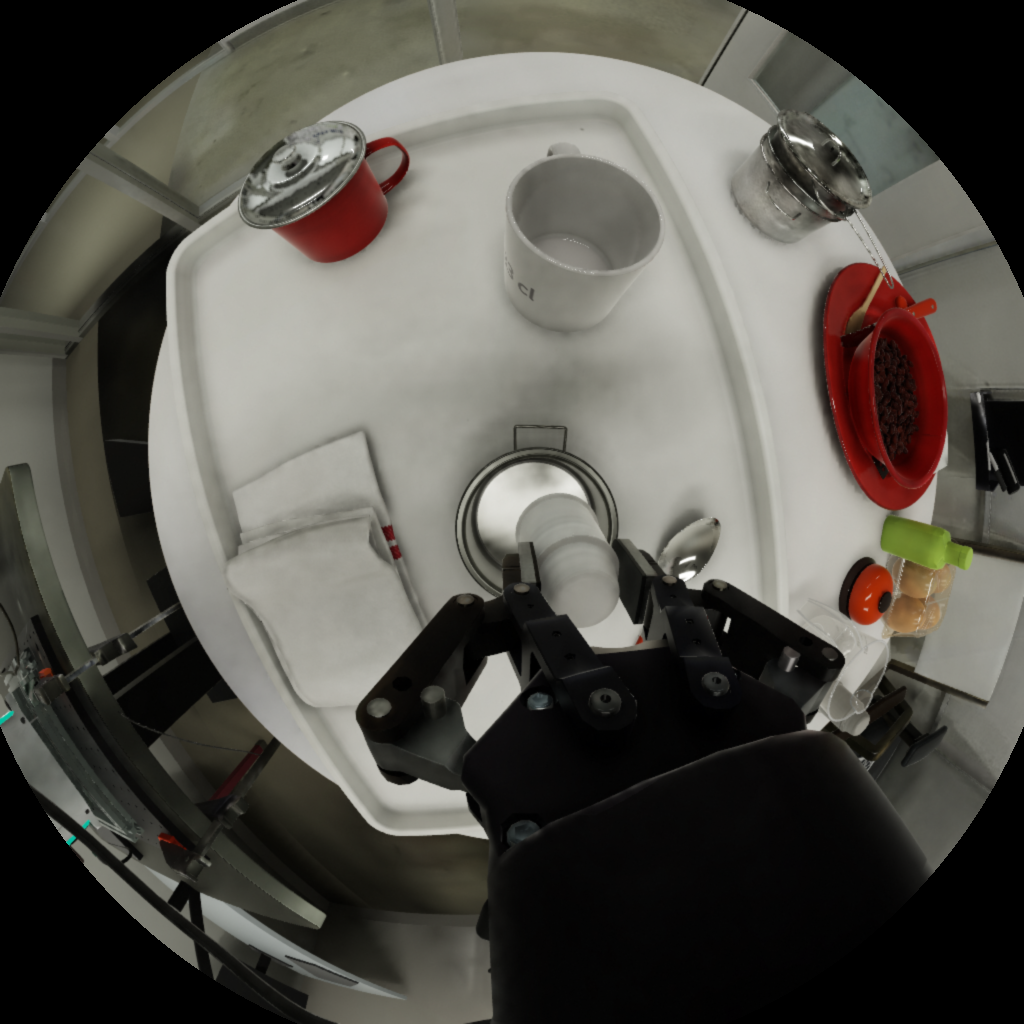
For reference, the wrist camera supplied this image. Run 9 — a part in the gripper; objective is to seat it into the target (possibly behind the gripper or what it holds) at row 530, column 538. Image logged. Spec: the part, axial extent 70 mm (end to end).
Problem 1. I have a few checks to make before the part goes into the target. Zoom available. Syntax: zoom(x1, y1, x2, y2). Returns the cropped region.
zoom(360, 350, 670, 660)
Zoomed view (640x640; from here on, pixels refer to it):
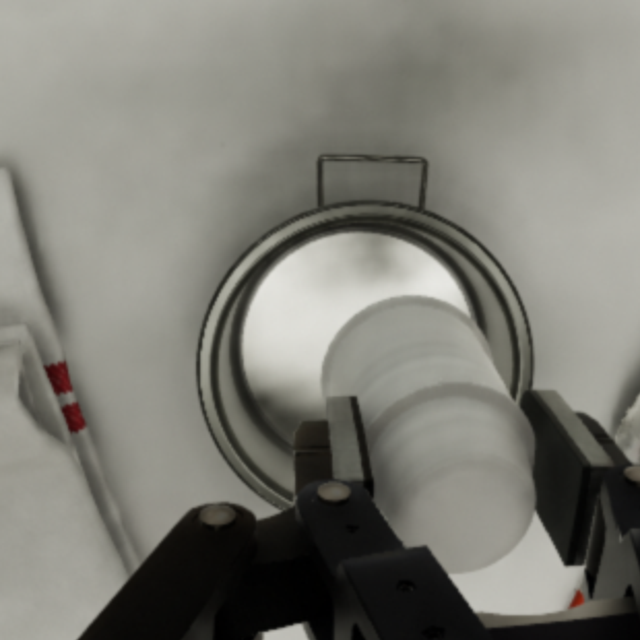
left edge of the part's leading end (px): (320, 379)
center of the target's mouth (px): (369, 373)
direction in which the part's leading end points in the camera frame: [-0.06, -0.34, 0.94]

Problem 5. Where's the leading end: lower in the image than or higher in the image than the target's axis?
higher

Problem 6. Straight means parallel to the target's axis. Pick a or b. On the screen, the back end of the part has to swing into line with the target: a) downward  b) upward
b
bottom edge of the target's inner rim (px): (366, 515)

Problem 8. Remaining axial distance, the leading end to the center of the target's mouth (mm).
Unclear when looking along the axis: probably 12 to 36 mm. A look from the side would help.
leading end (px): (407, 377)

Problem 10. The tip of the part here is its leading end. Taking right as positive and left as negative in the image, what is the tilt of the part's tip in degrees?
-3°

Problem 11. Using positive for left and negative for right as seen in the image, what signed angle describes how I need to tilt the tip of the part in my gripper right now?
-3°
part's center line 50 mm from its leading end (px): (446, 471)
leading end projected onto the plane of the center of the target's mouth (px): (398, 361)
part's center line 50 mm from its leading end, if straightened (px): (436, 433)
